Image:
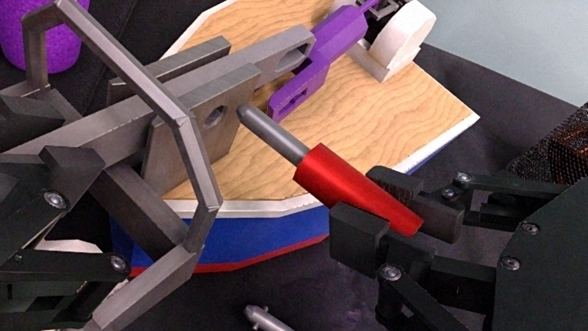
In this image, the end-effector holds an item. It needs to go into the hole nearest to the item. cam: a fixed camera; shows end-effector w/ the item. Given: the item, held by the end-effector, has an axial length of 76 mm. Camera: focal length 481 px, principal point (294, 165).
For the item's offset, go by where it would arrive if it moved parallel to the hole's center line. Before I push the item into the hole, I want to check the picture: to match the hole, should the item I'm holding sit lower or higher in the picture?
lower

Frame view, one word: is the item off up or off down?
up

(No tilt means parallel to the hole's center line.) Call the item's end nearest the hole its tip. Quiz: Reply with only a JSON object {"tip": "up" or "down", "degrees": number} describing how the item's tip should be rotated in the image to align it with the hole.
{"tip": "up", "degrees": 5}

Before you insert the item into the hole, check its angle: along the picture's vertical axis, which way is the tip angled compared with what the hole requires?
Down

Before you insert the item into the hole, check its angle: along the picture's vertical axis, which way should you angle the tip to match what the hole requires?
Up

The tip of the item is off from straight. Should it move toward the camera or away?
toward

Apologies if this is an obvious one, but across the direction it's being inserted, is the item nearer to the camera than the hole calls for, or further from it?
further

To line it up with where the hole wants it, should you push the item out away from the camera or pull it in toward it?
Pull in

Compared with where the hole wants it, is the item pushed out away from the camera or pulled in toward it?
Pushed out
